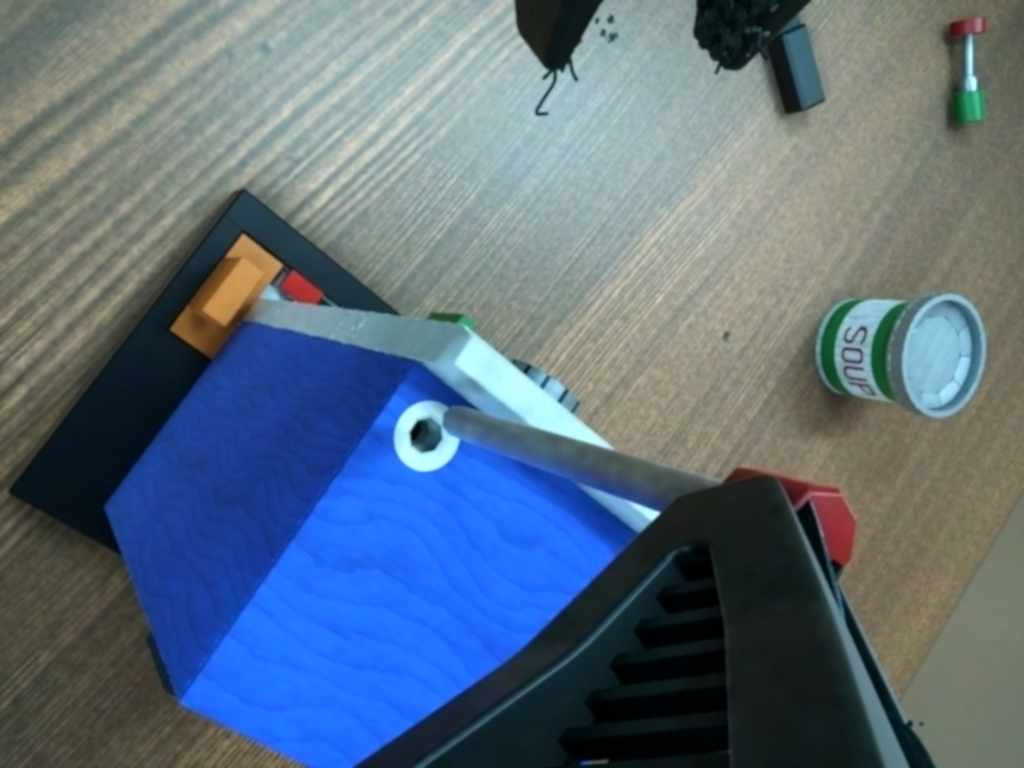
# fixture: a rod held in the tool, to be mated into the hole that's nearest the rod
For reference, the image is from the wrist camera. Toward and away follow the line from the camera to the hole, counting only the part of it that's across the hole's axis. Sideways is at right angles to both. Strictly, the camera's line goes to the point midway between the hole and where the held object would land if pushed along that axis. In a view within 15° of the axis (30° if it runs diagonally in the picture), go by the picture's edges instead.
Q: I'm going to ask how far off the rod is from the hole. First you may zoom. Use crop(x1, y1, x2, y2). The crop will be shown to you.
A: crop(360, 330, 520, 490)
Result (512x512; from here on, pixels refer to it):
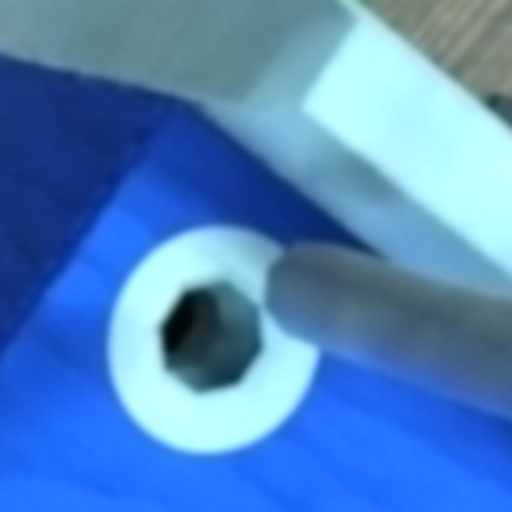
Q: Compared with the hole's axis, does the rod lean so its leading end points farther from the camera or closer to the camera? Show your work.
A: If it were straight, the rod would be seen about 26° from end-on
It's seen about 23° from end-on
Its rear end leans 26 - 23 = 3° closer to the camera, so its leading end points farther from the camera
Final answer: farther
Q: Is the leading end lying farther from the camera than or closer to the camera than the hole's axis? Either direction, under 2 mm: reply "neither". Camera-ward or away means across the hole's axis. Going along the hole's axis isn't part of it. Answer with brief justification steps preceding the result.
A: Leading end at [283, 282], hole at [216, 339]
Gap along the axis ≈ 14.5 mm
Pushed straight in, it lands at [208, 256]
Its miss has a component of 37.3 px closer to the camera
Scale that way ≈ 11.5 px/mm
Offset = 37.3 / 11.5 = 3.2 mm
Final answer: closer
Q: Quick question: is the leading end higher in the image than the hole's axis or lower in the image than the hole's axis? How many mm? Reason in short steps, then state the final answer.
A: Leading end at [283, 282], hole at [216, 339]
Gap along the axis ≈ 14.5 mm
Pushed straight in, it lands at [208, 256]
Its miss has a component of 74.8 px up in the image
Scale that way ≈ 12.63 px/mm
Offset = 74.8 / 12.63 = 5.9 mm
Final answer: higher, 5.9 mm
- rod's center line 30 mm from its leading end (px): [455, 338]
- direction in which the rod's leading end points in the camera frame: [-0.44, -0.09, 0.89]
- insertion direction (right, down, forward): [-0.47, -0.11, 0.88]
